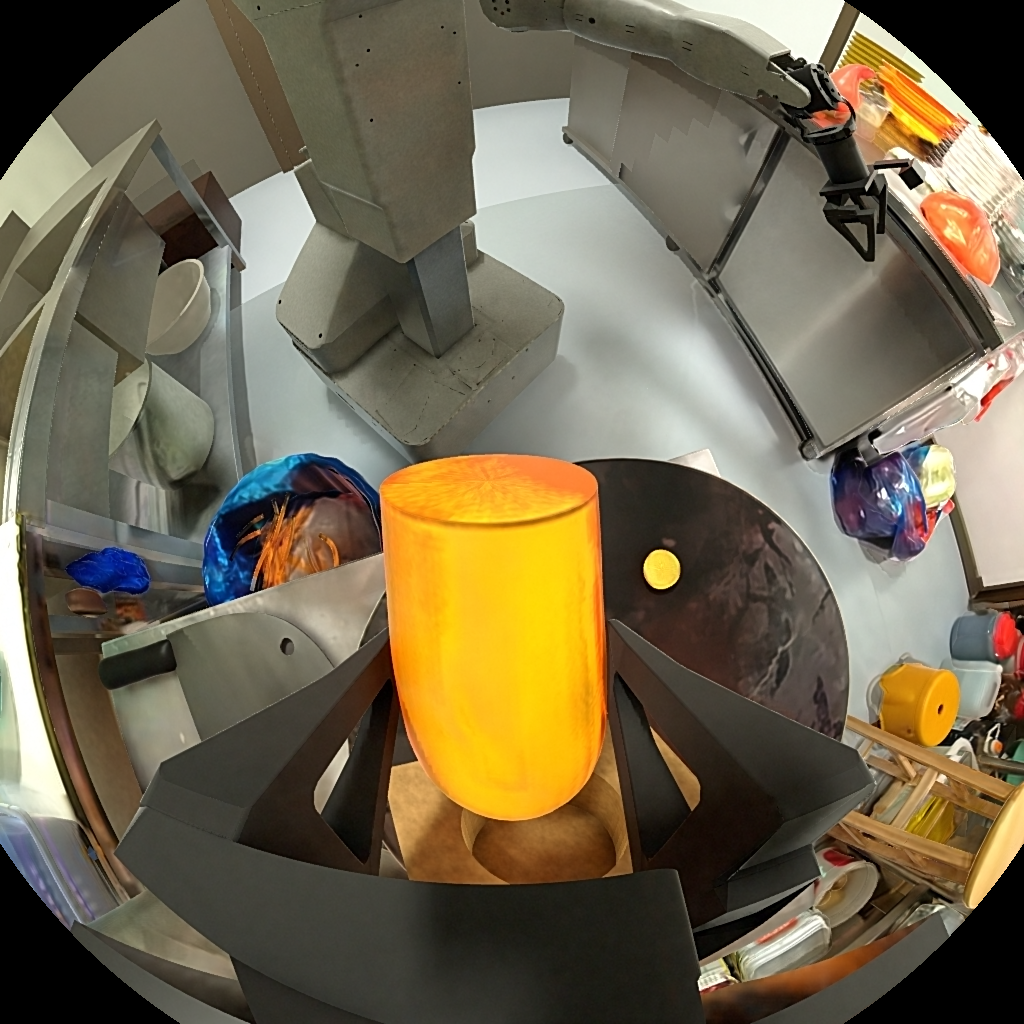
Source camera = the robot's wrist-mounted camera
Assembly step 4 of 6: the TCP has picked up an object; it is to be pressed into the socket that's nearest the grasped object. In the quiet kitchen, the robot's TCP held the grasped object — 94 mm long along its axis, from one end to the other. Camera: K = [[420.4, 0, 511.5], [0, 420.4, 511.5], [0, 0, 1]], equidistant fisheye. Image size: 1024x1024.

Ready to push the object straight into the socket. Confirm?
No. Shift the object 11.8 mm right and 7.2 mm closer to the camera. Then slide it straight in.

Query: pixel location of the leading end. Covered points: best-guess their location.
(508, 762)

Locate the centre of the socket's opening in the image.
(544, 823)

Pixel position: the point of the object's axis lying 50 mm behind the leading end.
(498, 649)

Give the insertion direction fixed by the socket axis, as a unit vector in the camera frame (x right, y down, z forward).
[0.04, 0.93, 0.37]

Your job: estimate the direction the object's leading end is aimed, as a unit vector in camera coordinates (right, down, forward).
[0.04, 0.93, 0.37]

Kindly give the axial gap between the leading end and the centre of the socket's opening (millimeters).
34.1 mm

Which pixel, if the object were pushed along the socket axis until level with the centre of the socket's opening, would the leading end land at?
(512, 808)

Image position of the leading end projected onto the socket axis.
(545, 778)
